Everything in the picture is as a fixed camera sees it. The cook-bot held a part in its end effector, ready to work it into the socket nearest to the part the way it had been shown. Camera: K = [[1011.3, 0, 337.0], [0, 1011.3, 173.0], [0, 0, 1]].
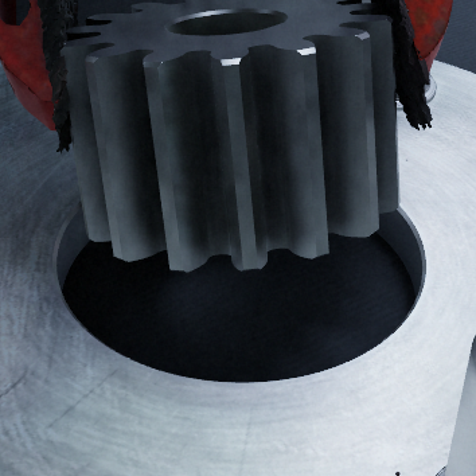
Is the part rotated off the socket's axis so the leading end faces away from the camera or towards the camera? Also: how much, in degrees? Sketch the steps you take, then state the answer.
If it were straight, the part would be seen about 54° from end-on
It's seen about 68° from end-on
Its top leans 68 - 54 = 14° away from the camera, so its leading end points towards the camera
Answer: 14° towards

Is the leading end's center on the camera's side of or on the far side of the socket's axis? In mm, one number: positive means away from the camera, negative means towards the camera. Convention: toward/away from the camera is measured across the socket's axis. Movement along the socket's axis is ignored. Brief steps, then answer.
Leading end at (244, 204), socket at (242, 247)
Gap along the axis ≈ 7.7 mm
Pushed straight in, it lands at (243, 249)
Its miss has a component of 2.0 px towards the camera
Scale that way ≈ 4.48 px/mm
Offset = 2.0 / 4.48 = 0.4 mm
Answer: -0.4

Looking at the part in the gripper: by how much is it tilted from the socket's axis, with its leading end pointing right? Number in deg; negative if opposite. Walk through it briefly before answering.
Leading end at (244, 204)
20 mm back along its center line: (230, 61)
If it were straight, that would be at (248, 75)
The difference has a component of 18.8 px left
At about 7.94 px/mm, that's 18.8 / 7.94 = 2.4 mm
Its top leans asin(2.4 / 20) = 7° that way, so its leading end points right
Answer: 7

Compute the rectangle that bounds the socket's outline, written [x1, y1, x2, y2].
[56, 148, 423, 379]

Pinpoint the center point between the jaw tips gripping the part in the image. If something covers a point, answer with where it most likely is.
(237, 107)

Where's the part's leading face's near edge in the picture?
(236, 274)

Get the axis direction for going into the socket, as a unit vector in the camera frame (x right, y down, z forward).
[-0.08, 0.82, 0.56]

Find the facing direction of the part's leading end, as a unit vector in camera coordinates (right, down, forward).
[0.06, 0.93, 0.35]

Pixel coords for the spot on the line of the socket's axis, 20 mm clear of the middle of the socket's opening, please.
(246, 126)

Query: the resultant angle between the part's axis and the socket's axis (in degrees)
16
